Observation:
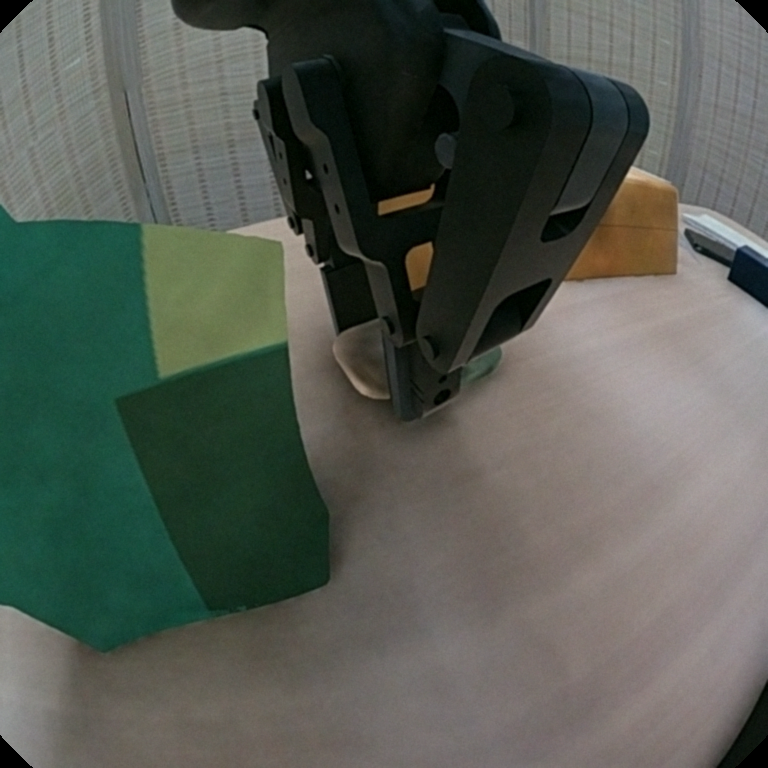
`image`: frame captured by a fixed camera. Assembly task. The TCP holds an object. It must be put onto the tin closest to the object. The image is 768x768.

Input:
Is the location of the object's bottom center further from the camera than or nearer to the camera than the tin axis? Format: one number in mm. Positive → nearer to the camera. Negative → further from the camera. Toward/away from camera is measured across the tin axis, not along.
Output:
+7.0
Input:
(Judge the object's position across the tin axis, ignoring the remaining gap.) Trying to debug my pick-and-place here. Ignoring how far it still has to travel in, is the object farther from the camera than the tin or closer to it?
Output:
Closer
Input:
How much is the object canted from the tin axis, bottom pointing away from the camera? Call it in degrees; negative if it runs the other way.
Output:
+1
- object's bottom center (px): (407, 348)
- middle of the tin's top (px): (434, 349)
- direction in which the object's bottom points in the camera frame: [0.04, 0.70, 0.71]
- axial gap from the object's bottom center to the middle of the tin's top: 5.4 mm
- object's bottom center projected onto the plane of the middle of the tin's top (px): (407, 359)
